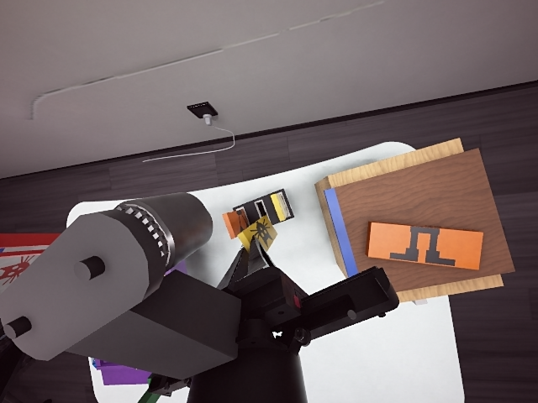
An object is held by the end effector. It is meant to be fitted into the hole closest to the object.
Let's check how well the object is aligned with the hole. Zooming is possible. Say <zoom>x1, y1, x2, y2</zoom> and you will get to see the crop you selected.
<zoom>230, 170, 330, 270</zoom>
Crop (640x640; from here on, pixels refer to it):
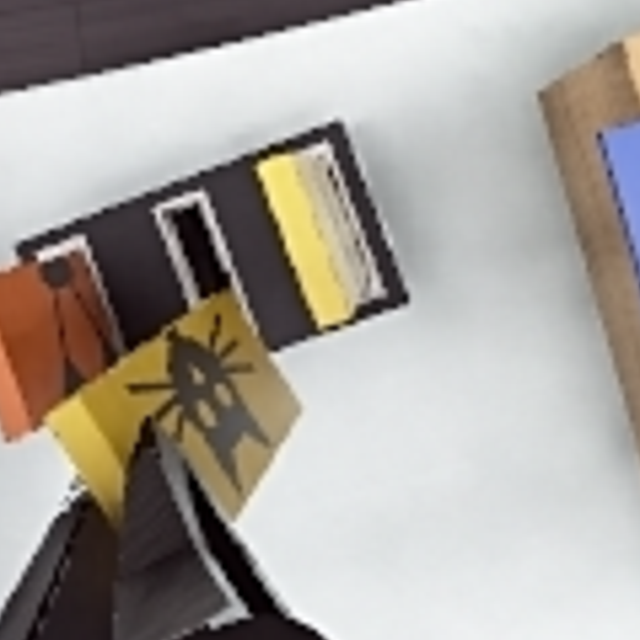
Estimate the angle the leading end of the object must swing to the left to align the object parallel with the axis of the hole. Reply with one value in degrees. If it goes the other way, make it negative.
5
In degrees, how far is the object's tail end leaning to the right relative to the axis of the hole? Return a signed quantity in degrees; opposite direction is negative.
-5
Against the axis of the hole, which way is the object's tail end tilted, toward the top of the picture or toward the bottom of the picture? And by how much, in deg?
Down, 4 degrees
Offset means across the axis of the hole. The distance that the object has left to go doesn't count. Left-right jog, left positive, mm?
15.5 mm
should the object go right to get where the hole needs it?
no
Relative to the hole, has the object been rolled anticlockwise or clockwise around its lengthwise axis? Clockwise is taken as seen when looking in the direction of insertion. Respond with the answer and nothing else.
Anticlockwise
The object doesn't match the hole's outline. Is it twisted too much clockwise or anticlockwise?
anticlockwise
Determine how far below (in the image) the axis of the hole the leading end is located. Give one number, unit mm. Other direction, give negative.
17.2
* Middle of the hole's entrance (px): [206, 273]
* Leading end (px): [254, 355]
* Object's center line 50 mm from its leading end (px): [195, 418]
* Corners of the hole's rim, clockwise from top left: [161, 212], [198, 197], [251, 334], [214, 348]
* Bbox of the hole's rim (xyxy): [161, 197, 251, 348]
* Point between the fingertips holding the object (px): [148, 454]
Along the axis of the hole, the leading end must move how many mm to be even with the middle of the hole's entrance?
Hard to tell when looking along the axis: roughly 16 to 44 mm. A look from the side would settle it.
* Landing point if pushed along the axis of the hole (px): [266, 341]
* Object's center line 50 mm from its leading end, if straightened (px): [216, 399]
